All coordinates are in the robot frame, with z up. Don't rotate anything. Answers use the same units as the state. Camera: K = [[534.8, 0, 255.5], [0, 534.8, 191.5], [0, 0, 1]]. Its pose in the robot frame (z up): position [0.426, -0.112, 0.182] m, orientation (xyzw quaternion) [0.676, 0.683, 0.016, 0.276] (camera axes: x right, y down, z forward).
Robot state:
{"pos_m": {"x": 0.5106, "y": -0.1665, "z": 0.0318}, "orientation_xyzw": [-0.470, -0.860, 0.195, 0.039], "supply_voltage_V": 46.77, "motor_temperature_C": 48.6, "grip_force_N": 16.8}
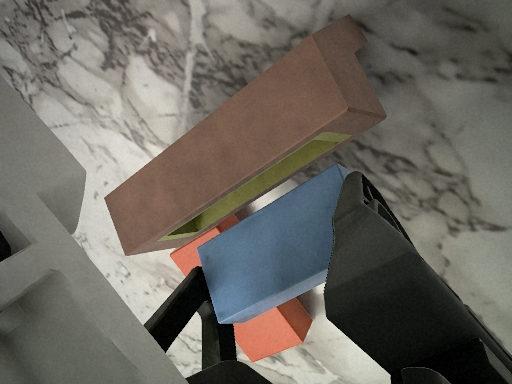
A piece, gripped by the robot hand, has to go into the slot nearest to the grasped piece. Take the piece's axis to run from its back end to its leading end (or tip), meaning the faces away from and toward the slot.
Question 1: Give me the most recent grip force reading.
16.8 N
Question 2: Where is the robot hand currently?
{"x": 0.5106, "y": -0.1665, "z": 0.0318}
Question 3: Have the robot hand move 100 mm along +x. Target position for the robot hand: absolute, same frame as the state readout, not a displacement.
{"x": 0.6106, "y": -0.1665, "z": 0.0318}
